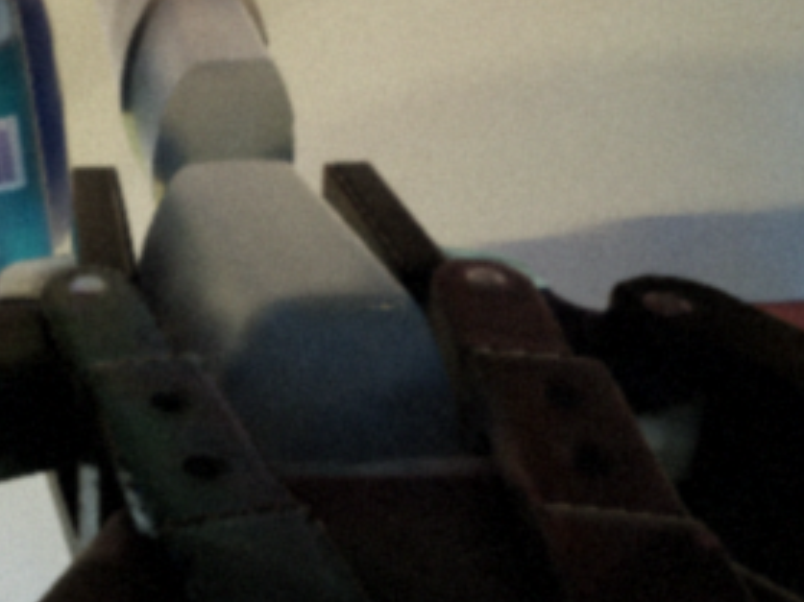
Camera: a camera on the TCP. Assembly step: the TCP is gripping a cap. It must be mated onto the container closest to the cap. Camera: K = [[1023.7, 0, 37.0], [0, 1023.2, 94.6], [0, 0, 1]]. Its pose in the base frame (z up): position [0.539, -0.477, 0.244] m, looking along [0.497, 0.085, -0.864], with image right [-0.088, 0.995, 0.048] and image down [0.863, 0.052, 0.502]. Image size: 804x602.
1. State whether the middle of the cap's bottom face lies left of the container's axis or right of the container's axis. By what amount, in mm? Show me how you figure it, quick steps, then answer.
Leading end at [231, 308], container at [223, 161]
Gap along the axis ≈ 33.4 mm
Pushed straight on, it lands at [190, 177]
Its miss has a component of 36.4 px left
Scale that way ≈ 5.85 px/mm
Offset = 36.4 / 5.85 = 6.2 mm
Answer: Left, 6.2 mm
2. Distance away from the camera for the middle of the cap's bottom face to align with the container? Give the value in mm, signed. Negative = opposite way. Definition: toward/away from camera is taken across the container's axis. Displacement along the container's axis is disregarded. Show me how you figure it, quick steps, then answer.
Leading end at [231, 308], container at [223, 161]
Gap along the axis ≈ 33.4 mm
Pushed straight on, it lands at [190, 177]
Its miss has a component of 4.7 px away from the camera
Scale that way ≈ 4.7 px/mm
Offset = 4.7 / 4.7 = 1.0 mm
Answer: -1.0
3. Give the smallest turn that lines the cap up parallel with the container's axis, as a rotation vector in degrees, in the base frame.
[-1, 16, 0]
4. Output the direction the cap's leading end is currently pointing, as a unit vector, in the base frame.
[0.27, 0.02, -0.96]
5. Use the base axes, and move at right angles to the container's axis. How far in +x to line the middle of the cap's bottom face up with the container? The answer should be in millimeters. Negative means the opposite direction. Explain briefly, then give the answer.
Move right ≈ 6.2 mm, along [-0.42, 0.91, 0.00]
Move away from the camera ≈ -1.0 mm, along [0.91, 0.42, 0.00]
x: 6.2 × -0.42 + -1.0 × 0.91 = -3.5 mm
Answer: -3.5
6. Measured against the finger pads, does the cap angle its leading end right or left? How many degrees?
Left, 3°
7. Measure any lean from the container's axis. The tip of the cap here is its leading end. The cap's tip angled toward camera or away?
away
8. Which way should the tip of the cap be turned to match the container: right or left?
Right
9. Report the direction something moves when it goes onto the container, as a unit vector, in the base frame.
[0.00, 0.00, -1.00]
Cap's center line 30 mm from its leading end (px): [291, 425]
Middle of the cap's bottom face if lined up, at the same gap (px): [271, 291]
